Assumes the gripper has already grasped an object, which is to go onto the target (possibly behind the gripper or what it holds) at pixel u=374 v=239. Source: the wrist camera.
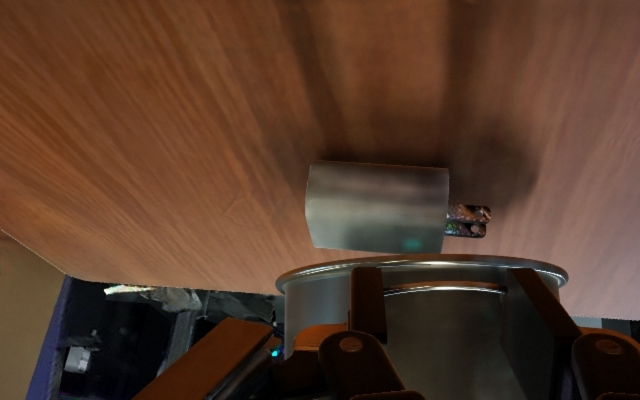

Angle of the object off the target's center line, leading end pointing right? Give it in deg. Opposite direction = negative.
-6.6
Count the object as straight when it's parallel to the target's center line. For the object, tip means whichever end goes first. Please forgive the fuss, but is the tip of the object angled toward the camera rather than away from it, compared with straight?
Yes
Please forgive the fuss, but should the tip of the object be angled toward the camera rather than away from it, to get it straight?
No
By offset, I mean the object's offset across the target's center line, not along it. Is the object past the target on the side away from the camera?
No
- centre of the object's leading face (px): [417, 280]
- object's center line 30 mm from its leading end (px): [421, 372]
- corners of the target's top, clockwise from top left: [303, 216], [446, 227], [440, 260], [312, 249]
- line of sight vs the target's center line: 67.3°
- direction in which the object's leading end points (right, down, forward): [0.00, -0.96, 0.27]
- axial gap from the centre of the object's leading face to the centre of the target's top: 14.3 mm
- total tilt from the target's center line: 12.5°
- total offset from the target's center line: 15.8 mm
